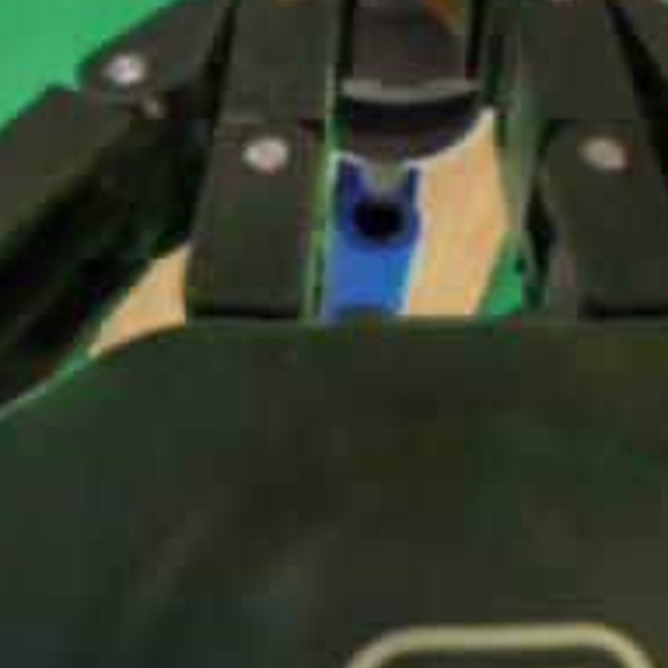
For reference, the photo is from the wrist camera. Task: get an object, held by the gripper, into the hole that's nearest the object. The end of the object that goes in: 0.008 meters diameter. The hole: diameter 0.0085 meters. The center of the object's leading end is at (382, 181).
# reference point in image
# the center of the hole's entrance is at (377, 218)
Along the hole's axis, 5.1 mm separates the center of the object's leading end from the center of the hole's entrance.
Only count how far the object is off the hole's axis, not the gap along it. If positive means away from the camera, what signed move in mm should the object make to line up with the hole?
-5.0 mm
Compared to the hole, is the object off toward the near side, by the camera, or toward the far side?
Toward the far side, 5.0 mm.
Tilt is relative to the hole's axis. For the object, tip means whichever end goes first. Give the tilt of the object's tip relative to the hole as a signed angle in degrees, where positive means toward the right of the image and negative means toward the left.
+5°
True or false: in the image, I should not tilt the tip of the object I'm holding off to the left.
False
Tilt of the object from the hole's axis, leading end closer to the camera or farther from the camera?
Farther
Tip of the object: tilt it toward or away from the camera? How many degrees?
Toward, 2°
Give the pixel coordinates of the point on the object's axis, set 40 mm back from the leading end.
(393, 26)
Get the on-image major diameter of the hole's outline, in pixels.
46 px
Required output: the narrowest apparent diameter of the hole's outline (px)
36 px
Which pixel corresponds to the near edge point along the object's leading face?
(378, 197)
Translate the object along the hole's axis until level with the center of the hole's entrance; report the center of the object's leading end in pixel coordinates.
(378, 198)
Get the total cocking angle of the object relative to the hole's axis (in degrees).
6 degrees
